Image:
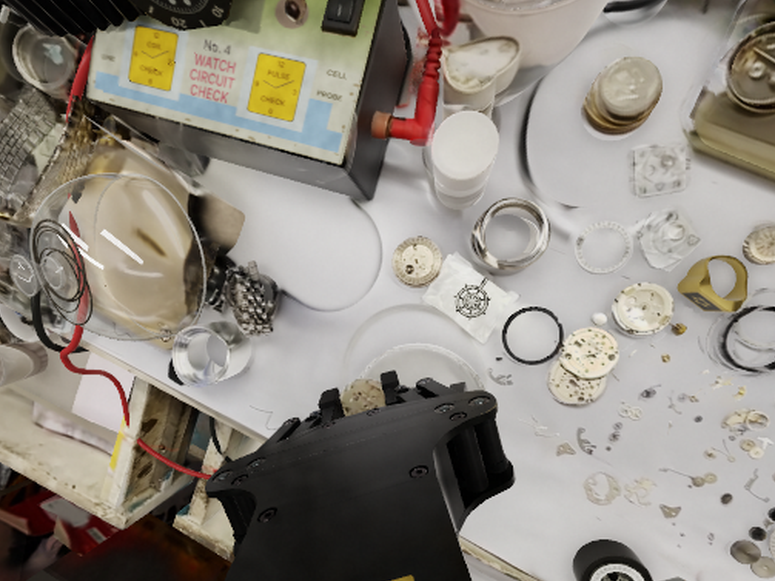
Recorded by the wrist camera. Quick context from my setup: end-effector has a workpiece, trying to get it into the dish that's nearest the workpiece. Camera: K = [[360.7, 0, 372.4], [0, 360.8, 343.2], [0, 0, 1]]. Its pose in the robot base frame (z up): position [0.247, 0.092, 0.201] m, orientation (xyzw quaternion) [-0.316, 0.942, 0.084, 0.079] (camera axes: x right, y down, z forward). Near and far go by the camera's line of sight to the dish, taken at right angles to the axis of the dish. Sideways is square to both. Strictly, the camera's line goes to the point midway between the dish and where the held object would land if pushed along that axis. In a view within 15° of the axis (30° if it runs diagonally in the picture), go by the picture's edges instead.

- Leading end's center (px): (366, 405)
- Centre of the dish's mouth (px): (417, 415)
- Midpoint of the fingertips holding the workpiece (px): (364, 398)
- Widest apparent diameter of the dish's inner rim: 138 px
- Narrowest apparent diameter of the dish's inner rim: 129 px
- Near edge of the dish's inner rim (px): (448, 356)
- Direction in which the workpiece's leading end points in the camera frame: [0.23, -0.02, 0.97]
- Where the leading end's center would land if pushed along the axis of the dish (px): (376, 392)
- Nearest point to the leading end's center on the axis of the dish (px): (412, 431)
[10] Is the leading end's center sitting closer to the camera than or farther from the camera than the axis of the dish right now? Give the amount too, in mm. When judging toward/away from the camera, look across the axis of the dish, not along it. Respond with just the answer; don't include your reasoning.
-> 0 mm
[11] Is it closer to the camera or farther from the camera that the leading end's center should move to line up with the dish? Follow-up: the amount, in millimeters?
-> 0 mm
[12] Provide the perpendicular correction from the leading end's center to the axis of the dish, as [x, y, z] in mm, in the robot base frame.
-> [-24.9, -4.3, 0.0]
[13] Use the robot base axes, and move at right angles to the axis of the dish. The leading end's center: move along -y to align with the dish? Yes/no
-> Yes
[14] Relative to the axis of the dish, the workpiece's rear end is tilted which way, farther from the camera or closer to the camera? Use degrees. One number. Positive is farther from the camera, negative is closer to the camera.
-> -4.1
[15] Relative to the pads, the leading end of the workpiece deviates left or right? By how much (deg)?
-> Hard to tell from this view: somewhere between 30.0 deg left and 28.0 deg right. I'd look again from closer, or from another side.
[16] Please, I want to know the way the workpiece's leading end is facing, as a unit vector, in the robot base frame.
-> [-0.07, 0.06, -1.00]
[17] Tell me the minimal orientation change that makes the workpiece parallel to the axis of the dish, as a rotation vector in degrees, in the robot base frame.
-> [-3, -4, 0]
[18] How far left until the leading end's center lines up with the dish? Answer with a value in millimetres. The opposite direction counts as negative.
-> -25
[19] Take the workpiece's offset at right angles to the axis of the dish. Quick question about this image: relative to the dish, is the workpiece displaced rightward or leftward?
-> It's displaced leftward.
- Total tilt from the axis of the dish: 5.4 deg
